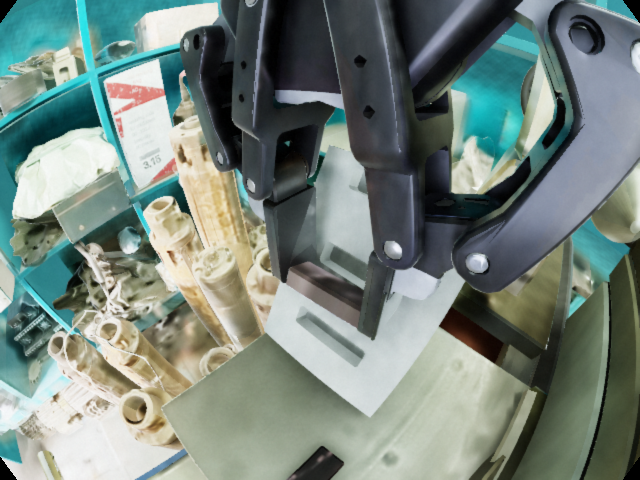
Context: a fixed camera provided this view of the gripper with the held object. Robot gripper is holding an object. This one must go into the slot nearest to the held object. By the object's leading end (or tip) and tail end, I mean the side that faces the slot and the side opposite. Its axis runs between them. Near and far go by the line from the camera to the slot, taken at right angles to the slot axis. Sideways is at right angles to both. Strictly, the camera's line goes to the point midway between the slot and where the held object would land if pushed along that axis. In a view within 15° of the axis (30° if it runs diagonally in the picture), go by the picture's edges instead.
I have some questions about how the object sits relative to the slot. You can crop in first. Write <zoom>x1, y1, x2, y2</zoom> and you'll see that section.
<zoom>260, 190, 440, 370</zoom>
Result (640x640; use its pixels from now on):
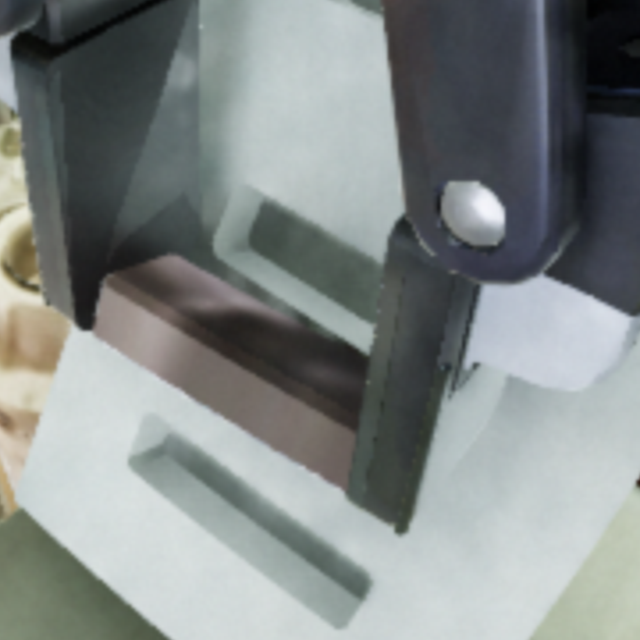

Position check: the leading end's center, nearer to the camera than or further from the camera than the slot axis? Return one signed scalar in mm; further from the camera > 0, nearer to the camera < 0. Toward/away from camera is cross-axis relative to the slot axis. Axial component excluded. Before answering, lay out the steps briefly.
Leading end at (285,348), slot at (349,294)
Gap along the axis ≈ 5.9 mm
Pushed straight in, it lands at (309,338)
Its miss has a component of 53.4 px further from the camera
Scale that way ≈ 7.16 px/mm
Offset = 53.4 / 7.16 = 7.5 mm
Final answer: 7.5

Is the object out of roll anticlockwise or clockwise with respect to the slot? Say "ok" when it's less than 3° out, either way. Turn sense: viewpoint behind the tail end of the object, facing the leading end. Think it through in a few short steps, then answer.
Across its leading end, its midline runs from (162,279) to (423,424)
Matched to the slot, that would run from (165,269) to (419,434)
So it's rolled about 4° anticlockwise
Final answer: anticlockwise
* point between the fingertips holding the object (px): (264,368)
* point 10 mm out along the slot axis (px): (309,307)
